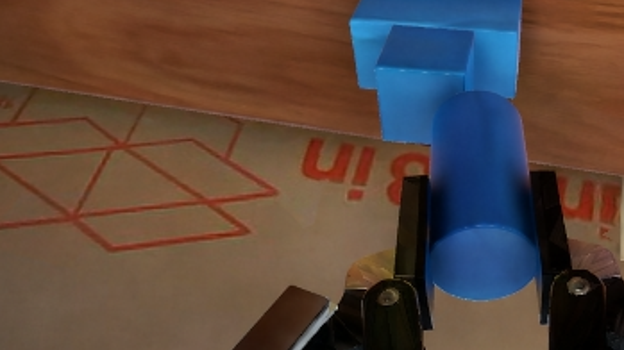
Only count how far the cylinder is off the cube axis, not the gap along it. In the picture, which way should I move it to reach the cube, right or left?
left

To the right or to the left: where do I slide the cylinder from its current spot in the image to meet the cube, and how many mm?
To the left, 19.2 mm

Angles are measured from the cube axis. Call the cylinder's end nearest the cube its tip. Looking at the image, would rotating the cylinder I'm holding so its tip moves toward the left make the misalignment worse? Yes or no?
Yes

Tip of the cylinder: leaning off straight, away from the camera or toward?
Away

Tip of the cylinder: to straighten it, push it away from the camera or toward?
Toward
